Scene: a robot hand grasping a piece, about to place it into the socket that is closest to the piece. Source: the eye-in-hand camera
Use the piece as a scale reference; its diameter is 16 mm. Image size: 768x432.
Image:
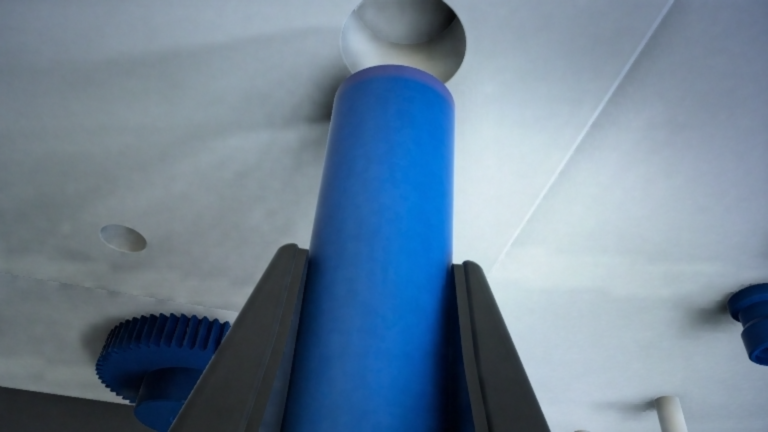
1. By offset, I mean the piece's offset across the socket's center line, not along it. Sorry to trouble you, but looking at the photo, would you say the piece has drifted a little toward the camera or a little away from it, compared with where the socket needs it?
away
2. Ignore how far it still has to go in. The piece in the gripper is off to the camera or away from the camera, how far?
Away from the camera, 3.9 mm.
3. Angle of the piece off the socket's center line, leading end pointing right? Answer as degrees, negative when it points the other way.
1
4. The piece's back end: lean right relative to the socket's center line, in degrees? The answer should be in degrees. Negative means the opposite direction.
-1
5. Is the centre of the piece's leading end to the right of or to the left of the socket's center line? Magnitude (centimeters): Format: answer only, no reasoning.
0.05 cm left
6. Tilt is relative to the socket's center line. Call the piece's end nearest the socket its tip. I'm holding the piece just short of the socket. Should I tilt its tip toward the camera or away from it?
Away from the camera.
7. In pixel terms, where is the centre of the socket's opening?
[403, 47]
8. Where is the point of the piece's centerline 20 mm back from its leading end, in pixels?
[382, 237]
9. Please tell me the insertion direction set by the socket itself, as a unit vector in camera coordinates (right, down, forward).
[0.06, -0.77, 0.64]
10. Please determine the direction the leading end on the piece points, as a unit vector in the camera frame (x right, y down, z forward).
[0.08, -0.84, 0.53]
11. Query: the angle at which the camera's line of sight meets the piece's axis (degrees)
47
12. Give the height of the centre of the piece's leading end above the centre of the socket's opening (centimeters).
0.80
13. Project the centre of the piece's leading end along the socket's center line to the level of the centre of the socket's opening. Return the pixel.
[397, 71]
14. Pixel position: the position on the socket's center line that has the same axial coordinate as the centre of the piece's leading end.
[400, 83]
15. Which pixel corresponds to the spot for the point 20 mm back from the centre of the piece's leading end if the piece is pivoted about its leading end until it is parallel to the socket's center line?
[385, 224]
